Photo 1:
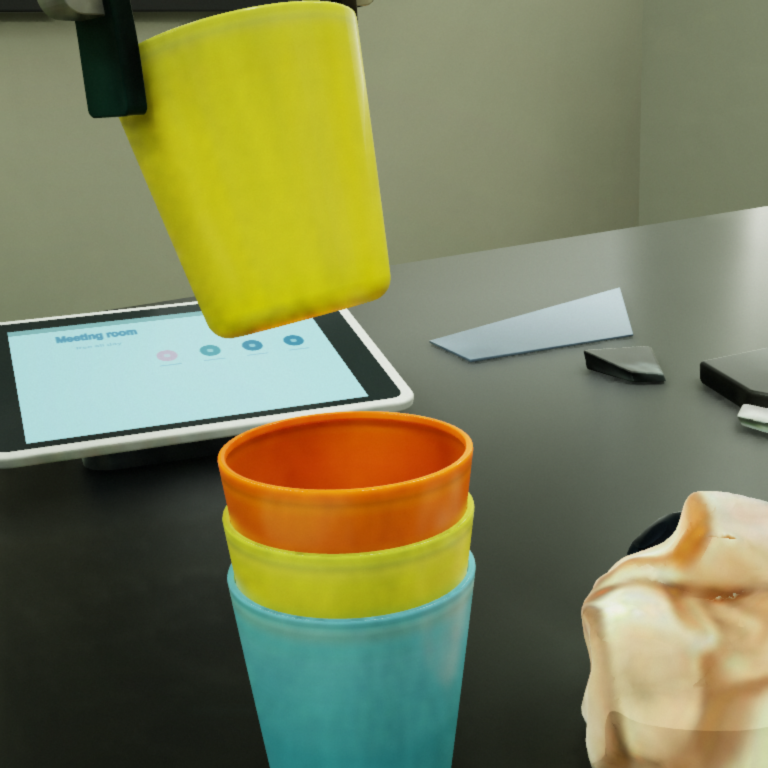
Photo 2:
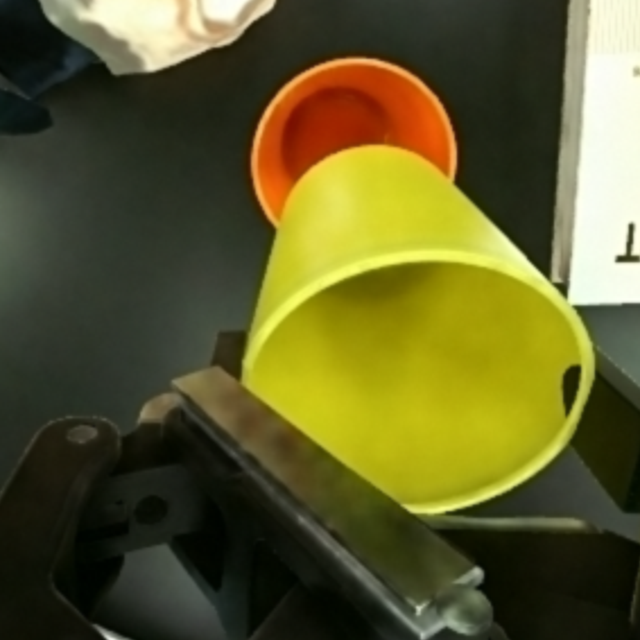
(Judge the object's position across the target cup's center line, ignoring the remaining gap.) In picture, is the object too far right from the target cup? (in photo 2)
Yes
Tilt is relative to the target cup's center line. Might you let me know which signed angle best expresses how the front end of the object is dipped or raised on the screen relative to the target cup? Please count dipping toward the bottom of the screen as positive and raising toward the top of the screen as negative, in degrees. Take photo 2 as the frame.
-17°
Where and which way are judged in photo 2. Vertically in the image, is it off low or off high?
Low
